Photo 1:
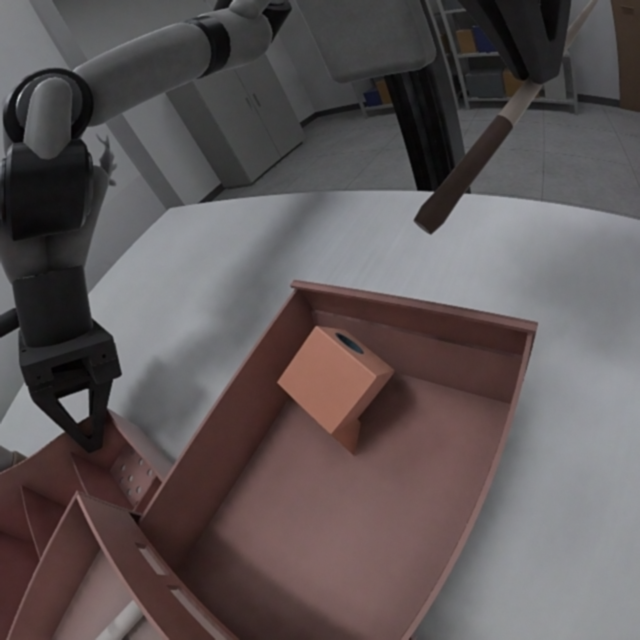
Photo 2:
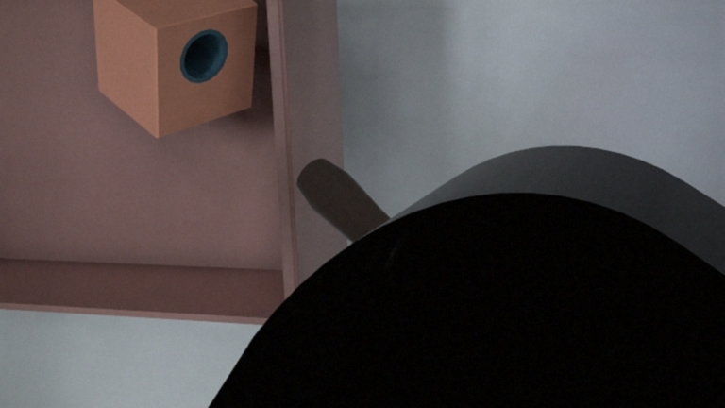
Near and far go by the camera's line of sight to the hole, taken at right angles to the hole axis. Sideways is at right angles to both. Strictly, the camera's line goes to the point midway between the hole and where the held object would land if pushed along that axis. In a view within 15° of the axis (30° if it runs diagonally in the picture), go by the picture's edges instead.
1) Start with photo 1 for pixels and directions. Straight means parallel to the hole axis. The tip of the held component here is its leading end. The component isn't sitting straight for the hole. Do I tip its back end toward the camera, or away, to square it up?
Away
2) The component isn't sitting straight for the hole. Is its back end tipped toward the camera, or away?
Toward
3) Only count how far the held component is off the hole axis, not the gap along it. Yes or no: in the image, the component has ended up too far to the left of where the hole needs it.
Yes
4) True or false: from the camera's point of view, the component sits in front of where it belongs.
True
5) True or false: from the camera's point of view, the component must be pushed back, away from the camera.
True
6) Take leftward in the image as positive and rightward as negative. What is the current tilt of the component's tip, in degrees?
4°
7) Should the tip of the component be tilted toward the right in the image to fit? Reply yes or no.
yes
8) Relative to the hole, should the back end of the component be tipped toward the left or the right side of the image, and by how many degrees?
Toward the left side, 4 degrees
